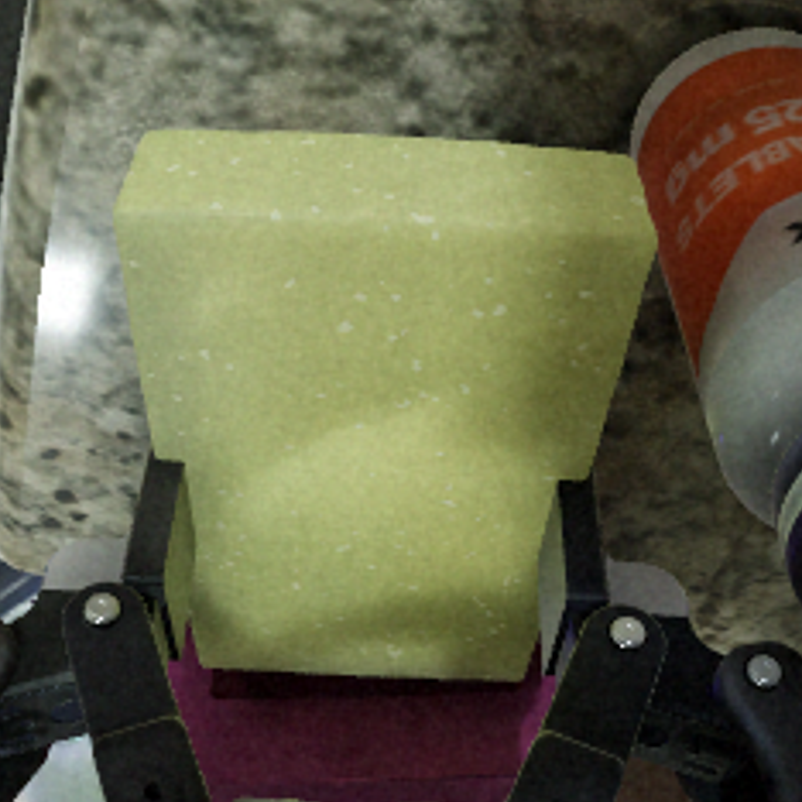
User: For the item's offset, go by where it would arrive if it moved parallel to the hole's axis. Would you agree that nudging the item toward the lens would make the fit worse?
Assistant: Yes
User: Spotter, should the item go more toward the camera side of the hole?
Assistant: No
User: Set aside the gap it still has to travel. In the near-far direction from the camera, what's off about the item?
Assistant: It's too near the camera.
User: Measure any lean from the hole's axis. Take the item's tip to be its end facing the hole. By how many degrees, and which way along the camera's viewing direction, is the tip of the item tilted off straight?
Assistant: 5° away from the camera
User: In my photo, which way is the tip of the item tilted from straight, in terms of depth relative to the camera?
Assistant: Away from the camera
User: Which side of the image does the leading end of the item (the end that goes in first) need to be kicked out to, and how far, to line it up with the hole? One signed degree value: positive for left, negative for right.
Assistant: -7°
